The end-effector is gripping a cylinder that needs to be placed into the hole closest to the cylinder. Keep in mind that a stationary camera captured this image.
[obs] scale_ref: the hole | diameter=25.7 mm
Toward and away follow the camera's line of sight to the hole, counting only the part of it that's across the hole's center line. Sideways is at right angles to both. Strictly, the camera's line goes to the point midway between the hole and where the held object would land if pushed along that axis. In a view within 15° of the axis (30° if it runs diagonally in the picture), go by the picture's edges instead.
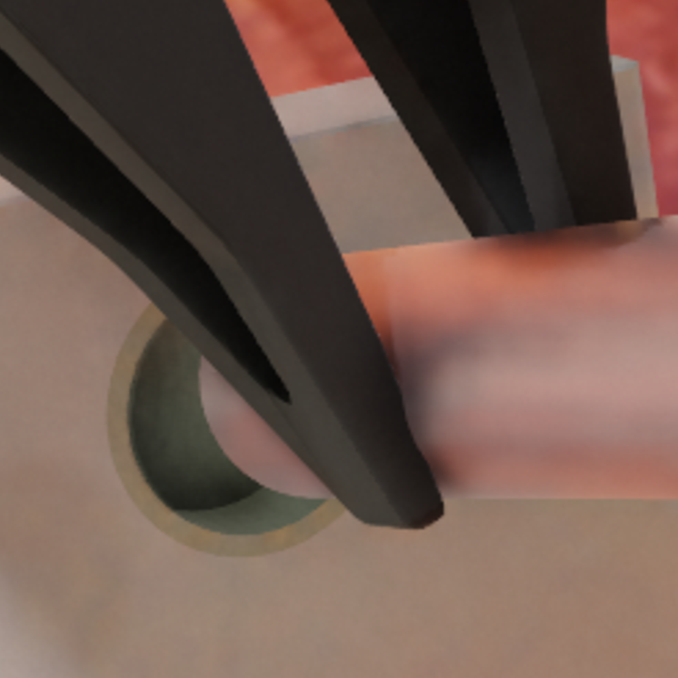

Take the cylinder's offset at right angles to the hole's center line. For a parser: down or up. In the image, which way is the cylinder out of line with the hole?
up
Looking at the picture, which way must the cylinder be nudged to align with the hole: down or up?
Down
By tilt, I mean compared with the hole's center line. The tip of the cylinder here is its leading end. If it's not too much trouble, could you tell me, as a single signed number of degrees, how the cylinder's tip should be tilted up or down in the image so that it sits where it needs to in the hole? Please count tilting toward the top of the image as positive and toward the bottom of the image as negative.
+8°
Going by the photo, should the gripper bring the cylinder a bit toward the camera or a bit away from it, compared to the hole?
A bit away from the camera, 6 mm.
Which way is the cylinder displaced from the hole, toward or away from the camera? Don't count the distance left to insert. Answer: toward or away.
toward
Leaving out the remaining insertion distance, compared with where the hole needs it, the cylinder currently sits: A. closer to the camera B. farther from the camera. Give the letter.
A
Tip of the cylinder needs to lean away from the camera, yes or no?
No
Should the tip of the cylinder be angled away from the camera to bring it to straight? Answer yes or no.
no
